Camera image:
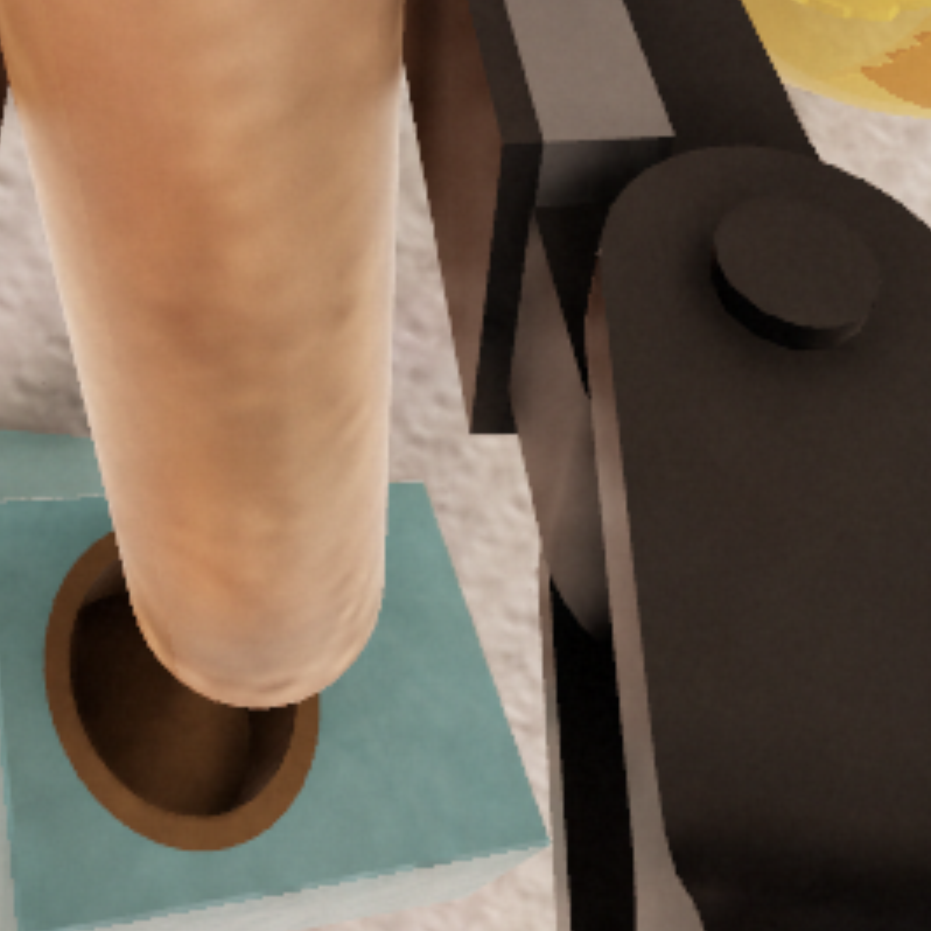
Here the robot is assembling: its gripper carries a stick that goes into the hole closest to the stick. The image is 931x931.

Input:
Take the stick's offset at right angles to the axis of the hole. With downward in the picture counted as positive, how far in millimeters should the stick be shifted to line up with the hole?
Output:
+2.6 mm
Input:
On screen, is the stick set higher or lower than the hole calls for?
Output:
higher
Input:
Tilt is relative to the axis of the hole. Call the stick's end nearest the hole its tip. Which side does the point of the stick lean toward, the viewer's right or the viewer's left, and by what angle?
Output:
The viewer's right, 26°
